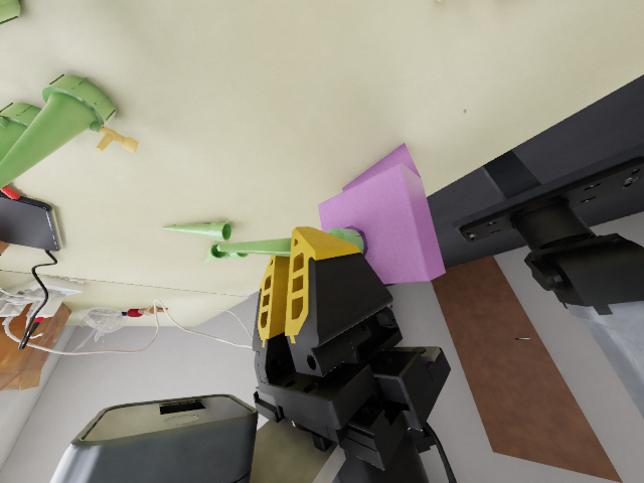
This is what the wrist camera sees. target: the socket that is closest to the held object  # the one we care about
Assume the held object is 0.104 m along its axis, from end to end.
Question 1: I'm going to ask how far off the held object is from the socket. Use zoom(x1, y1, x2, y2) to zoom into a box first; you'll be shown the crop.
zoom(220, 110, 450, 340)
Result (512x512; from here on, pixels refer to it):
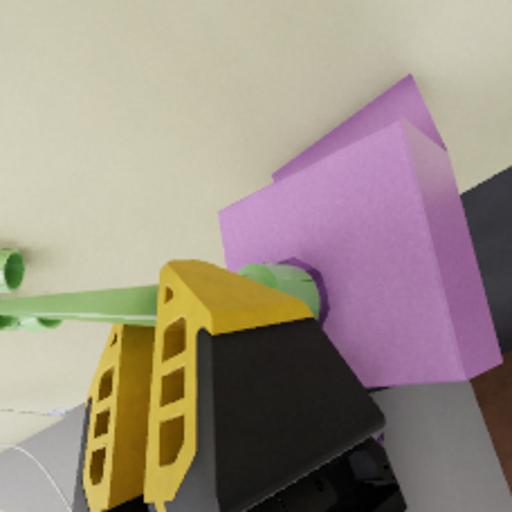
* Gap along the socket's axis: 3.8 mm

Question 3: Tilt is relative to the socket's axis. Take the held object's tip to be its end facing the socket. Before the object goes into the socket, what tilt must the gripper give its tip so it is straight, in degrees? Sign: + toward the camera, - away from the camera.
-6°
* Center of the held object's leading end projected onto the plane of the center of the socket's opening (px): (295, 303)
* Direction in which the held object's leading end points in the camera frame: [0.77, 0.01, 0.64]
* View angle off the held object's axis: 42°
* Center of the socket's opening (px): (289, 302)
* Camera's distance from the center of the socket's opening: 17.2 cm
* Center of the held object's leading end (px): (289, 303)

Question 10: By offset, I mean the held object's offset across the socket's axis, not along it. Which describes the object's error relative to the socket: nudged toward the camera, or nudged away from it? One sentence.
It's nudged toward the camera.
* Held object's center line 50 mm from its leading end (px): (184, 304)
